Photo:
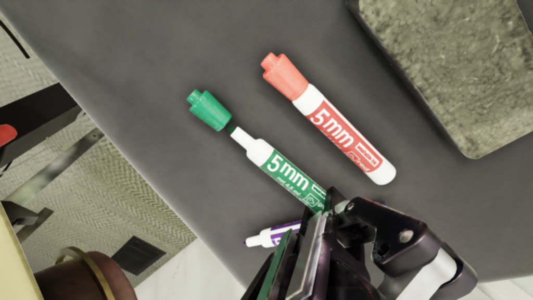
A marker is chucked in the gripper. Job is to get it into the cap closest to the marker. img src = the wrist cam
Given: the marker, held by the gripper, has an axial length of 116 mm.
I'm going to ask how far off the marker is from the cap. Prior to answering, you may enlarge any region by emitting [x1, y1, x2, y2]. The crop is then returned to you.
[170, 80, 270, 180]
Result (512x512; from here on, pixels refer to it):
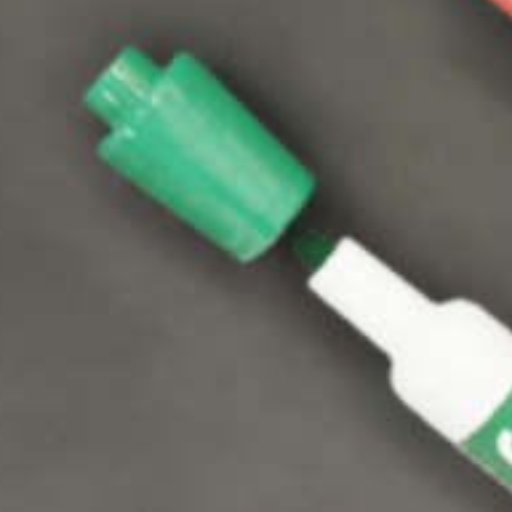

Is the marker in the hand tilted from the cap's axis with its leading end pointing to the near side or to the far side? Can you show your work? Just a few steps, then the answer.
Leading end at (297, 236)
30 mm back along its center line: (463, 372)
If it were straight, that would be at (453, 370)
The difference has a component of 11.1 px to the near side
At about 2.34 px/mm, that's 11.1 / 2.34 = 4.7 mm
Its tail end leans asin(4.7 / 30) = 9° that way, so its leading end points to the far side
Final answer: far side

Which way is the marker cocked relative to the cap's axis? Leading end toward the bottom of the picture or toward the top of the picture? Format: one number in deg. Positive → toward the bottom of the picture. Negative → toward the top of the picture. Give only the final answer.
+1

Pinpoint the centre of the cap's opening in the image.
(279, 220)

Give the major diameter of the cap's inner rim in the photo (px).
97

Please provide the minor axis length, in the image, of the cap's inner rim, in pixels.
16

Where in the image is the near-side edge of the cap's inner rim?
(286, 226)

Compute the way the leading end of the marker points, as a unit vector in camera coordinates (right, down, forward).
[-0.76, -0.63, -0.19]

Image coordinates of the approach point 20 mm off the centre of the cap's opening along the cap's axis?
(385, 311)

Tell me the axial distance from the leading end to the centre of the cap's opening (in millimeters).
2.6

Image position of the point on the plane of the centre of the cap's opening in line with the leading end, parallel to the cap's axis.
(282, 223)
